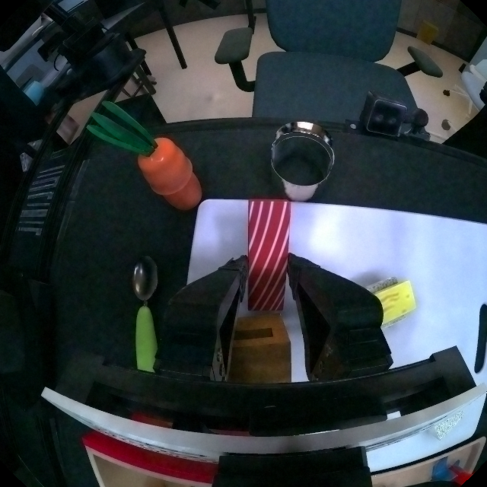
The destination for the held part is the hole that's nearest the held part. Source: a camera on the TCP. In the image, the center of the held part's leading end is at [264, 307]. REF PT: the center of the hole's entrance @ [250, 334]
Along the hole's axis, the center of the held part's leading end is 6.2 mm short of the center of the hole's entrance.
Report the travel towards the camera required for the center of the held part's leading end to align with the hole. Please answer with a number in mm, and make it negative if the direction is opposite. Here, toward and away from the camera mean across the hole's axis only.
27
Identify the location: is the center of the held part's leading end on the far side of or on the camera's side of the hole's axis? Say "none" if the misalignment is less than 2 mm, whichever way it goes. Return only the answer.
Far side
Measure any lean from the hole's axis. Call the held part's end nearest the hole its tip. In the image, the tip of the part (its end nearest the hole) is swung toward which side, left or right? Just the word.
left
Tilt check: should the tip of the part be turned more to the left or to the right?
right
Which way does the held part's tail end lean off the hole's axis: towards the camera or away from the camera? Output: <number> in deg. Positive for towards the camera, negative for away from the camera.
13
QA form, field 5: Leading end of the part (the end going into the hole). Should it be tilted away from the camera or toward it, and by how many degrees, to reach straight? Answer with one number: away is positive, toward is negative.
-13°
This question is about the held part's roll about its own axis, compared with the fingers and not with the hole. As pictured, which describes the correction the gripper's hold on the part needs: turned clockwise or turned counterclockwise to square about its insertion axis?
It needs to be turned clockwise.
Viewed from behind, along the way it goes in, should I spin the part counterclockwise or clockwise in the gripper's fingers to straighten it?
clockwise
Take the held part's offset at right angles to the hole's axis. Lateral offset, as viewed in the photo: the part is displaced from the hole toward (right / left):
Right
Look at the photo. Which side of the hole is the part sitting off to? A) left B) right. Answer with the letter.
B
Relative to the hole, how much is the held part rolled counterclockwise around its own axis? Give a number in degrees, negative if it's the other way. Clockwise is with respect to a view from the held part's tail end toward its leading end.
2
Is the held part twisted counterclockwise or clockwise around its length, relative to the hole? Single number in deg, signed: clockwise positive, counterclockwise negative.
-2
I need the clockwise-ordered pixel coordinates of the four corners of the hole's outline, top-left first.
[230, 331], [271, 327], [273, 336], [229, 340]
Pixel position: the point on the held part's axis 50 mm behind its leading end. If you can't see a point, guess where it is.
[268, 241]
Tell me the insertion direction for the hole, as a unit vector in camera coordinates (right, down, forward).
[0.10, 0.99, 0.10]
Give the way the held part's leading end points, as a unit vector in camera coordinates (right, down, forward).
[0.00, 0.95, 0.32]
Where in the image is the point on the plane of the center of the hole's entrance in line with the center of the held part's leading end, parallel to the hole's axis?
[265, 315]
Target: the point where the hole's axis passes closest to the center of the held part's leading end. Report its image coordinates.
[250, 325]
